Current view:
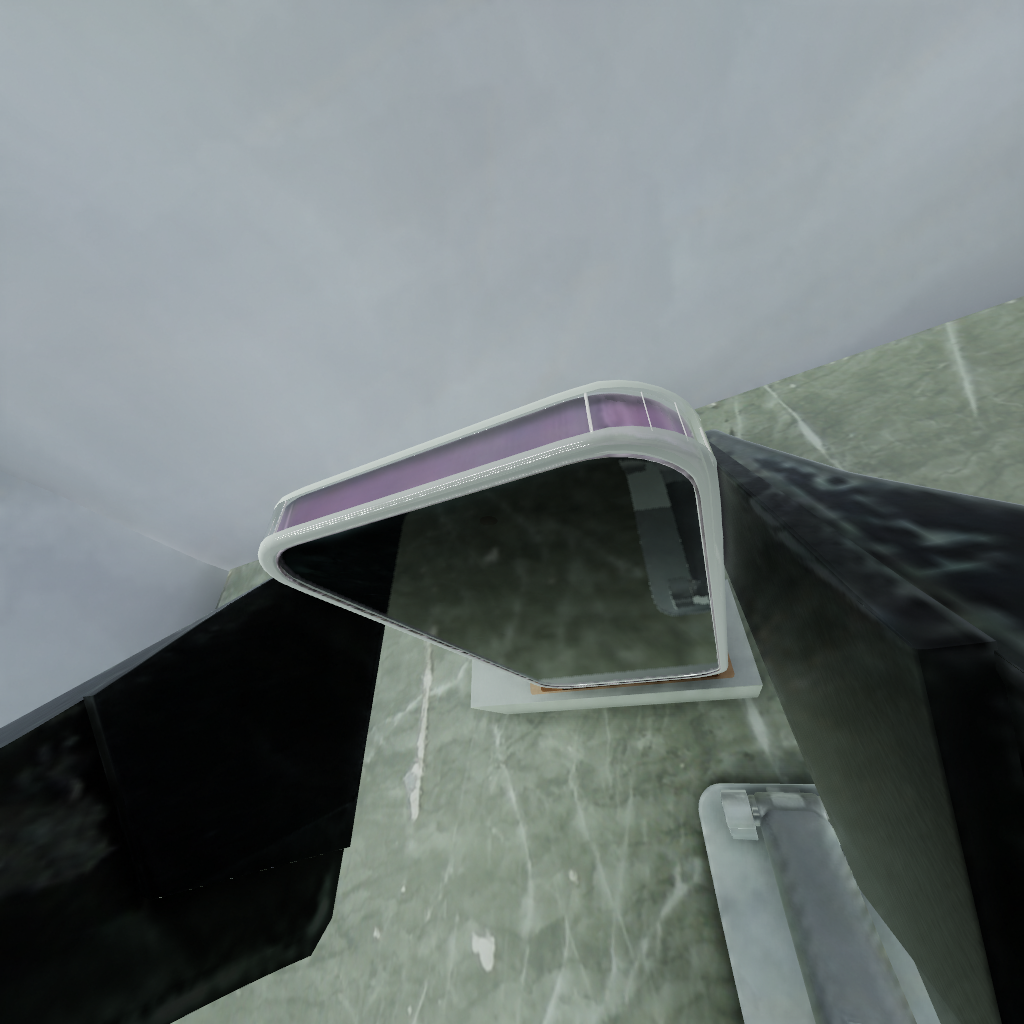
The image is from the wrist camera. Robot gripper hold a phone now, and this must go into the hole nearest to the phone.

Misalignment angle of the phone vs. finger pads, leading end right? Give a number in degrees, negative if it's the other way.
0

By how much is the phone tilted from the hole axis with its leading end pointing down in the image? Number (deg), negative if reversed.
1

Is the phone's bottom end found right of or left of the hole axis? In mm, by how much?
4 mm right

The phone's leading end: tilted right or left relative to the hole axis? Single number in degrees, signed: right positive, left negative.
-1

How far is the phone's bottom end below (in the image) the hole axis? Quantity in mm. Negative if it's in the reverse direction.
0

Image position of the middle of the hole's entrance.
[621, 671]

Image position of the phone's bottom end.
[629, 670]

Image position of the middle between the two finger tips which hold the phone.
[494, 486]

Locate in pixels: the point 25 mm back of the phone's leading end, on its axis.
[616, 659]

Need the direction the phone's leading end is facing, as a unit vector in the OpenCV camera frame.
[0.43, 0.49, 0.76]

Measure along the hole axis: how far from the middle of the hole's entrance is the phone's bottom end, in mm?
Hard to tell when looking along the axis: about 0 to 10 mm. A side view would settle it.

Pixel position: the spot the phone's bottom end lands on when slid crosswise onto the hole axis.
[620, 670]

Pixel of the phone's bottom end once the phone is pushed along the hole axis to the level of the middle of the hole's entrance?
[629, 671]

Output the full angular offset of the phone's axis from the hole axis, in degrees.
1
